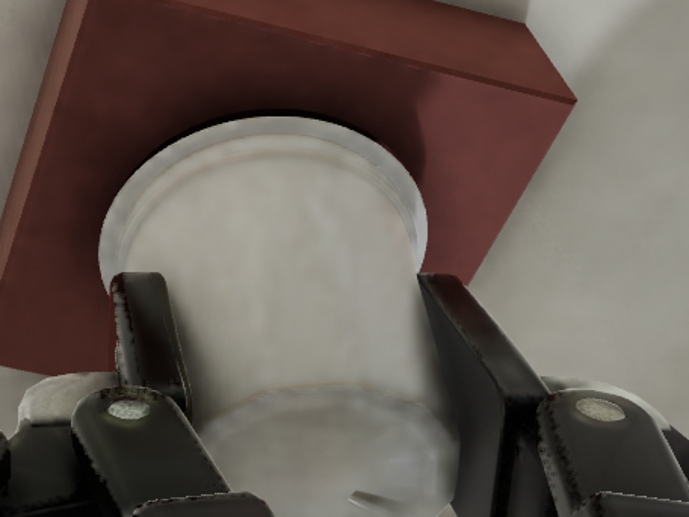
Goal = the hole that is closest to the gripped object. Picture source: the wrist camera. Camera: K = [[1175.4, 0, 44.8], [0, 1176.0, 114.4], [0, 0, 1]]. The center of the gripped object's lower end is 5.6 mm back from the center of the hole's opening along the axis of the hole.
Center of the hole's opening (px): (262, 243)
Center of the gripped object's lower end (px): (260, 245)
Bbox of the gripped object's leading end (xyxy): [99, 112, 425, 360]
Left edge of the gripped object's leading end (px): (102, 276)
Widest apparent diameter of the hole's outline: 321 px
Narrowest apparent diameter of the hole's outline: 249 px
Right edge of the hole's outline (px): (423, 212)
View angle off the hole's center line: 39°
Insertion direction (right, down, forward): [0.02, -0.53, 0.85]
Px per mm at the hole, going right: 6.2
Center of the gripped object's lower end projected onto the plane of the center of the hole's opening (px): (255, 224)
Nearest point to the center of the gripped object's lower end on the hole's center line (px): (267, 265)

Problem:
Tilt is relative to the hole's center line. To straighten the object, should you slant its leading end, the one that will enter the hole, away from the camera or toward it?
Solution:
away

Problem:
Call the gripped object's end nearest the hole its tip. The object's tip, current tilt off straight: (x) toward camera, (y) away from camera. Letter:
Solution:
x

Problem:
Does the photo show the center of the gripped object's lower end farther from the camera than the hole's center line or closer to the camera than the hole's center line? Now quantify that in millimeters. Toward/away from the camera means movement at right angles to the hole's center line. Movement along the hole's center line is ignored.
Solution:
Closer, 4.1 mm

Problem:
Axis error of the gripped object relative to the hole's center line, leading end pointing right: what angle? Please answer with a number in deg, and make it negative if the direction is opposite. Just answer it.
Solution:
0
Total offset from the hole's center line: 4.1 mm
